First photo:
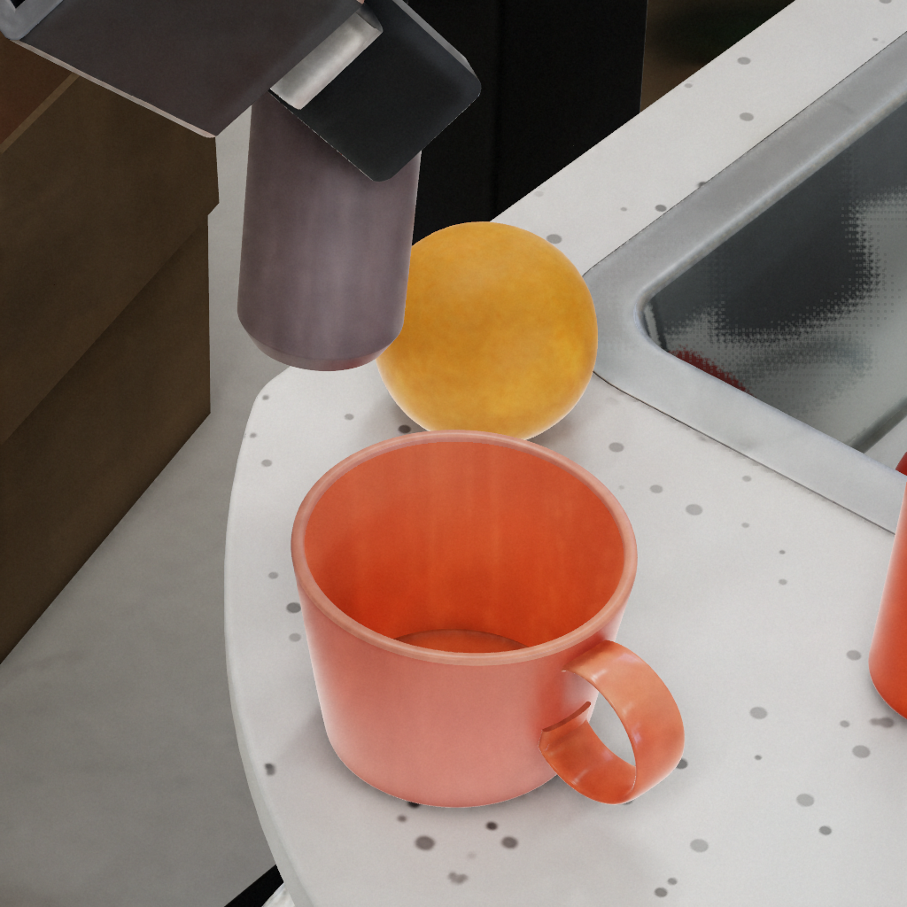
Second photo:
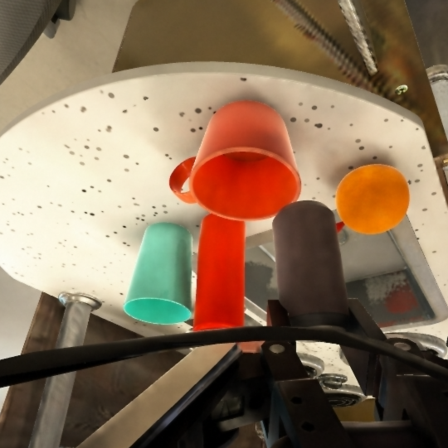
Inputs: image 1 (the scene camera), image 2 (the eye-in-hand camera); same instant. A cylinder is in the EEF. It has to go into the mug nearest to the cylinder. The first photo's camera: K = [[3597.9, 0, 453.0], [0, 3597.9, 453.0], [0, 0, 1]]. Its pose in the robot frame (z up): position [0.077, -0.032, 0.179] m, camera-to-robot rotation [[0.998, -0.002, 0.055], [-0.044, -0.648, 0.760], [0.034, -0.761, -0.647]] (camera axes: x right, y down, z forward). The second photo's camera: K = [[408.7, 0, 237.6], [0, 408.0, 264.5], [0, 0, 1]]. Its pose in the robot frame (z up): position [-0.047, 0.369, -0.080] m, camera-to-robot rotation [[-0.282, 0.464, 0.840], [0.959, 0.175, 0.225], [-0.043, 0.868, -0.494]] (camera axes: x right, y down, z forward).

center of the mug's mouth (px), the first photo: (465, 542)
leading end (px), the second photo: (302, 214)
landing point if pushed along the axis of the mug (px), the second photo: (300, 166)
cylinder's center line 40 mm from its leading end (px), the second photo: (312, 299)
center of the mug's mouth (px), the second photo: (244, 189)
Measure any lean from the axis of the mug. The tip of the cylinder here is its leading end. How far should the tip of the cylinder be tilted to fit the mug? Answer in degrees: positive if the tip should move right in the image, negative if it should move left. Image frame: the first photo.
+4°
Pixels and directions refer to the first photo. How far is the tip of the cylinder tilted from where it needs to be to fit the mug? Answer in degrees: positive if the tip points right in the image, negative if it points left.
-4°
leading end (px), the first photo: (318, 333)
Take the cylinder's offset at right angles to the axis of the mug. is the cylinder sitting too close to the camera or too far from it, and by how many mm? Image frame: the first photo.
too far from the camera, 19.1 mm
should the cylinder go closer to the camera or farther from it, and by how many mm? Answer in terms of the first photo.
closer to the camera, 19.1 mm
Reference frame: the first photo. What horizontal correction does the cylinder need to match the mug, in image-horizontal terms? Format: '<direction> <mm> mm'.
right 25.3 mm
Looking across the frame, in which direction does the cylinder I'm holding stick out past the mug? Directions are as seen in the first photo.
To the left.
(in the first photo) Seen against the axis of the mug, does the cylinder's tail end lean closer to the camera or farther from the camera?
farther
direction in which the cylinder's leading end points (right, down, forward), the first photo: [-0.10, 0.82, 0.56]
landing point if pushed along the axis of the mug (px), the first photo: (317, 463)
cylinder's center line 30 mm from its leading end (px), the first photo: (332, 176)
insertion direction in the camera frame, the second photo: [0.04, -0.87, 0.49]
